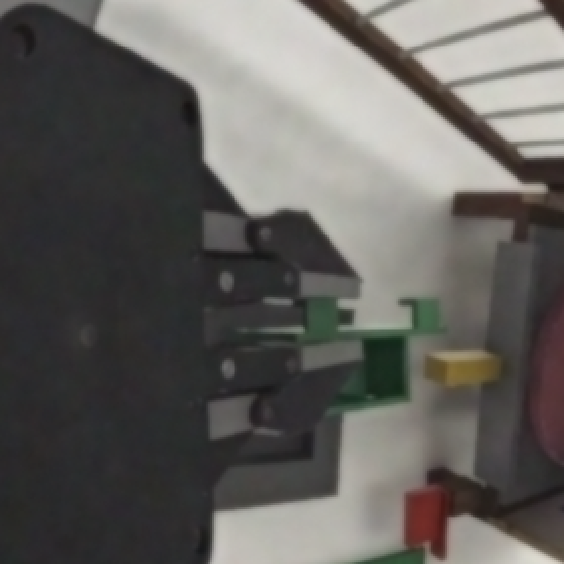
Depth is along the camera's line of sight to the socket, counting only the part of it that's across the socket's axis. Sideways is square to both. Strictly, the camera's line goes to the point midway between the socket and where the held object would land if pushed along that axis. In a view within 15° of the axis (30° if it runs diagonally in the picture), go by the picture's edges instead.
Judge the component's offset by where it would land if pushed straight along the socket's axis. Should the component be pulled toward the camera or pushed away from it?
pulled
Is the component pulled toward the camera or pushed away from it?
pushed
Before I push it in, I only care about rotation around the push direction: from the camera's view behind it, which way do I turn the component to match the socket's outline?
Clockwise
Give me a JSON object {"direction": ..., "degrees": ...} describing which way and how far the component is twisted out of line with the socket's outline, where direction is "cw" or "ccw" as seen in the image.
{"direction": "ccw", "degrees": 5}
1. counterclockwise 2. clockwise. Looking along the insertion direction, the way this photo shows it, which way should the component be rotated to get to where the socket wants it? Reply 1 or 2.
2
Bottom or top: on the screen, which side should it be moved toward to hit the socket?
bottom
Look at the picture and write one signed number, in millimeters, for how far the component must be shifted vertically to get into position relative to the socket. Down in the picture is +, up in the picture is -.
+35 mm
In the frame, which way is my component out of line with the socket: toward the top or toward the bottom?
top
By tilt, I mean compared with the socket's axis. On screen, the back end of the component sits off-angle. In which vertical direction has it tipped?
Up
